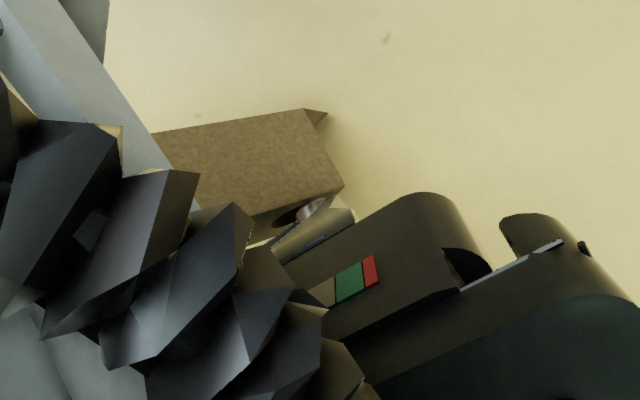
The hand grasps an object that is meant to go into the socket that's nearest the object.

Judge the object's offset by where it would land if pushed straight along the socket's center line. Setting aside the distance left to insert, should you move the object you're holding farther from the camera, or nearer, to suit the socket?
Farther
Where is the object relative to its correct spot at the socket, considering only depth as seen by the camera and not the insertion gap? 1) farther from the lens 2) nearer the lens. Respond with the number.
2
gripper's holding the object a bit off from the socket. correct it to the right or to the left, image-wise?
to the left
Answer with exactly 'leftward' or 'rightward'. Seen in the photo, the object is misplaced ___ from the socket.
rightward
